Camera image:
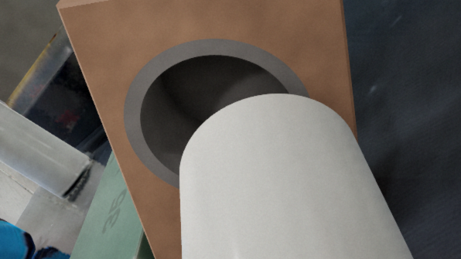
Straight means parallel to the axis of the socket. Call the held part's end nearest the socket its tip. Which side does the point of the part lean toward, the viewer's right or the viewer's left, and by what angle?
The viewer's left, 8°

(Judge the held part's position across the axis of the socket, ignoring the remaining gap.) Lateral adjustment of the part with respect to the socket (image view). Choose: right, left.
Left

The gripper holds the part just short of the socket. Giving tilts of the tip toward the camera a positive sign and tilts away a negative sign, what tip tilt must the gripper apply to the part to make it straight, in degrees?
+2°

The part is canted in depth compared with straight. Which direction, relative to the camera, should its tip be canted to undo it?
Toward the camera

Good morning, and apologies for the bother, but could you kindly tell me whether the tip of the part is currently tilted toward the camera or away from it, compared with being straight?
Away

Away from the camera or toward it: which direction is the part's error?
Toward the camera.

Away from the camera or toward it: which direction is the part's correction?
Away from the camera.

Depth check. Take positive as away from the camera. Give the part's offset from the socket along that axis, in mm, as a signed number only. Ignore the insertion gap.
-5.1
